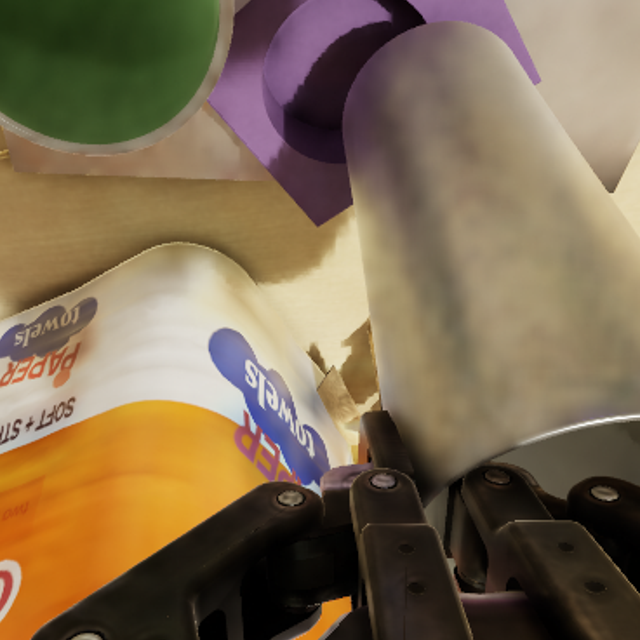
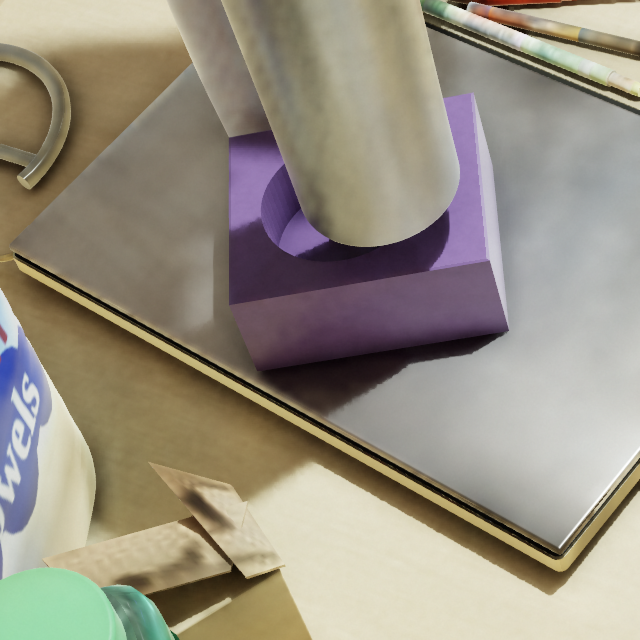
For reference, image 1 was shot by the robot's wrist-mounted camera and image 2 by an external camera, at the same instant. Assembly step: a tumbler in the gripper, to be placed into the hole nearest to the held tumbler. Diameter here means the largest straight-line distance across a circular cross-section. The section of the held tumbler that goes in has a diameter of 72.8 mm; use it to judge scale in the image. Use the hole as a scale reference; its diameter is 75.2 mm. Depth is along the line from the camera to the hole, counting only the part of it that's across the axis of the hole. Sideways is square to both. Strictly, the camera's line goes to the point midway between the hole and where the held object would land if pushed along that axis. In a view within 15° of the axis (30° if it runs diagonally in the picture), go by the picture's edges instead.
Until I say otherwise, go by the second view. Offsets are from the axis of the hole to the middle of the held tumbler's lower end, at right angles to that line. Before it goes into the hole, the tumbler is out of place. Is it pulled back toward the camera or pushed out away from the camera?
Pulled back
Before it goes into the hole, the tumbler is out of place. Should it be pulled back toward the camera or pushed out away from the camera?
Pushed out
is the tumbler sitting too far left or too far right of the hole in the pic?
too far right
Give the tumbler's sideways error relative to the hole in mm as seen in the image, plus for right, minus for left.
+19 mm
